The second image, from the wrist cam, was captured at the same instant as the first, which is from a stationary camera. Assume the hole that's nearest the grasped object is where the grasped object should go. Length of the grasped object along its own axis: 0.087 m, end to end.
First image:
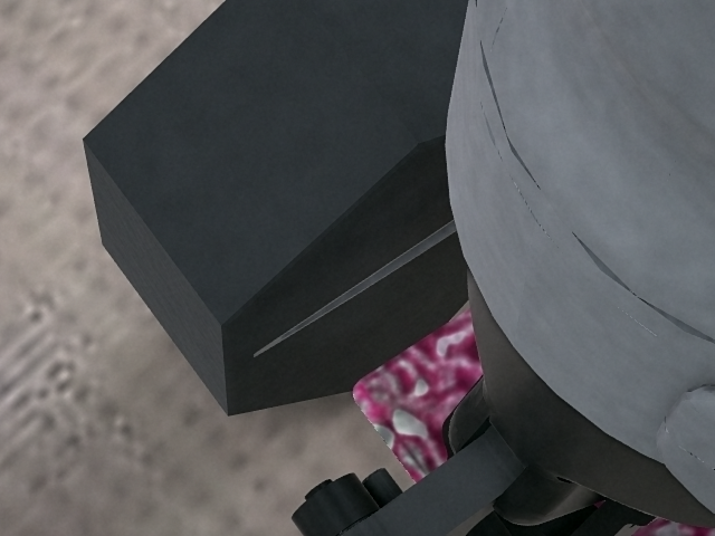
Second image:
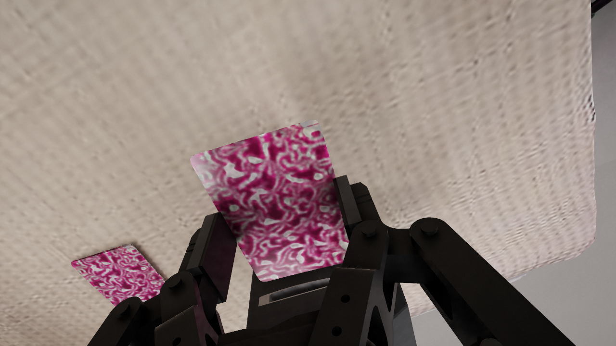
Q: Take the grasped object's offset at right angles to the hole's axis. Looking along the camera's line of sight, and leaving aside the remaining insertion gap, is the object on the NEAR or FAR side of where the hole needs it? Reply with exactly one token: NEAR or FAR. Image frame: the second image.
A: NEAR

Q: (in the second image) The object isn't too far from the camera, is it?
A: No, it isn't.

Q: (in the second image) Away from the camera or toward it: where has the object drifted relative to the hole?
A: Toward it

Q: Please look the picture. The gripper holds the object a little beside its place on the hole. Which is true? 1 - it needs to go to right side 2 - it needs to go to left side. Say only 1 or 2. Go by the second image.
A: 1

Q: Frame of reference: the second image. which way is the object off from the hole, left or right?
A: left

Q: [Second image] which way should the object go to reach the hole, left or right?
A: right
